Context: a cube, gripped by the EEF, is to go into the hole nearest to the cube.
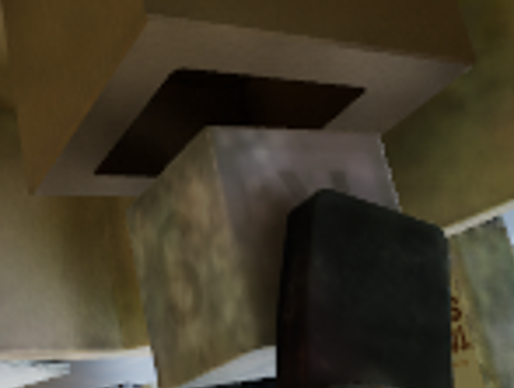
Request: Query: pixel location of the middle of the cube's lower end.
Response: (247,170)

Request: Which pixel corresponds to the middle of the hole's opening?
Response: (226,133)

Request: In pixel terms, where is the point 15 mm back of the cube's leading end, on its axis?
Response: (269,262)

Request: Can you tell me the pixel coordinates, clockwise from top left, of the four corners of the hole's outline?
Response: (175,67), (370,87), (262,179), (91,175)

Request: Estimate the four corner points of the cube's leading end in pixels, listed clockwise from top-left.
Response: (204,122), (381,129), (279,205), (122,209)

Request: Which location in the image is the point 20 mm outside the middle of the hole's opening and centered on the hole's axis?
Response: (254,256)

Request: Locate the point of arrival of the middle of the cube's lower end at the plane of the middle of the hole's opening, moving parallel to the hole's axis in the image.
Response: (240,140)

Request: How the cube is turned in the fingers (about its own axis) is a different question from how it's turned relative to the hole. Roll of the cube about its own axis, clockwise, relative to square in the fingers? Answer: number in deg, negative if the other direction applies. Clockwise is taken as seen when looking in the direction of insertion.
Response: 0

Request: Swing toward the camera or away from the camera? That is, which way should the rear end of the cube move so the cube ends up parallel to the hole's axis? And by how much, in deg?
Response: 2° toward

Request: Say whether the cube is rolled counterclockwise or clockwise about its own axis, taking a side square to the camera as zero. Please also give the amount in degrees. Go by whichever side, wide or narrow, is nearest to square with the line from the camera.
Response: 34° clockwise

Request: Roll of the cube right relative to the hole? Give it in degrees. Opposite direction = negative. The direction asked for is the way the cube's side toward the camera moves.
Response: -1
